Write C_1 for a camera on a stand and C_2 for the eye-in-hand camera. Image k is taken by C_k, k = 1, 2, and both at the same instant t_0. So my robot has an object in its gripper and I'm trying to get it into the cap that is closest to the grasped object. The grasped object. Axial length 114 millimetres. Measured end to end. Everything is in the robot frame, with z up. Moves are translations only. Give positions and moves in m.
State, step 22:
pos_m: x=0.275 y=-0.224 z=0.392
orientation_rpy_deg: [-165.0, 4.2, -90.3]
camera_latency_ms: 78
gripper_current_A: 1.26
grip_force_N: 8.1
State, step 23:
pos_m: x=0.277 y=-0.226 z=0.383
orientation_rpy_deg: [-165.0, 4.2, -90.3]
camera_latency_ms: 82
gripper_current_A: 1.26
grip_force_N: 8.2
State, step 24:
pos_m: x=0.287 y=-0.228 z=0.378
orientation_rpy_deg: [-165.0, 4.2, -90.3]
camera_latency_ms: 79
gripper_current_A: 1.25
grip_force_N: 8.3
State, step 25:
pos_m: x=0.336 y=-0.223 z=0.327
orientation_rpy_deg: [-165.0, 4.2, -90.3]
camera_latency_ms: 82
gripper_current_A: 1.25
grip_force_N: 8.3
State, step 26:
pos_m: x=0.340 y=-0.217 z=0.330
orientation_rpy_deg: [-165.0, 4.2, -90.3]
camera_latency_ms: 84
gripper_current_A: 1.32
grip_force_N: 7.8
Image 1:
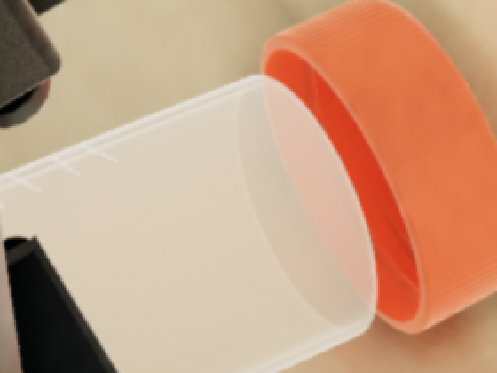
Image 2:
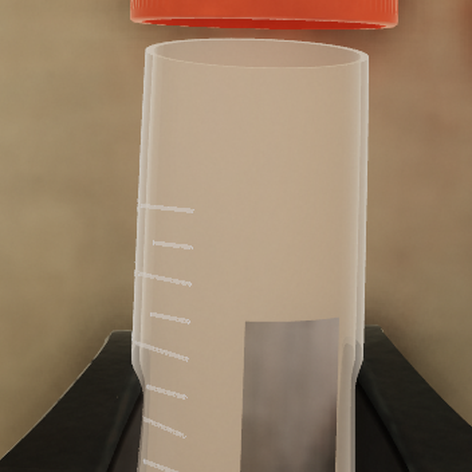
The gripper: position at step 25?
x=0.336 y=-0.223 z=0.327
